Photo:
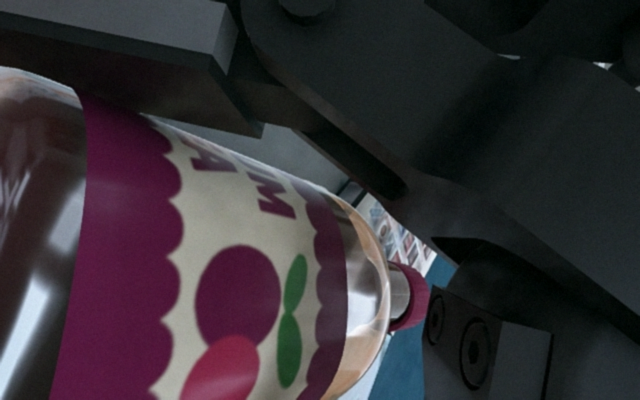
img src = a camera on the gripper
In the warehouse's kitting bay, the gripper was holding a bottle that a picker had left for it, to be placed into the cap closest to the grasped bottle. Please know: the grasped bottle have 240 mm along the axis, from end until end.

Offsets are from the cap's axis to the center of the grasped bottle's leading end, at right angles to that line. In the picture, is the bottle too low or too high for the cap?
It's too high in the picture.

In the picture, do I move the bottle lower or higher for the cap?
Move it lower in the picture.

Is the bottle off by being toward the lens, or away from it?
Toward the lens, 2.3 mm.

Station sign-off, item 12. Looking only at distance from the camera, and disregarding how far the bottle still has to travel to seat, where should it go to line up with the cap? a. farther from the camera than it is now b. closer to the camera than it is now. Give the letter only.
a

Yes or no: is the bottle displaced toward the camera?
Yes

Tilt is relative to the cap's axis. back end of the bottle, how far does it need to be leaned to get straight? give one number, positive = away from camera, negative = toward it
+2°

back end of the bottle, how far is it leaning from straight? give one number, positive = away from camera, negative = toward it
-2°
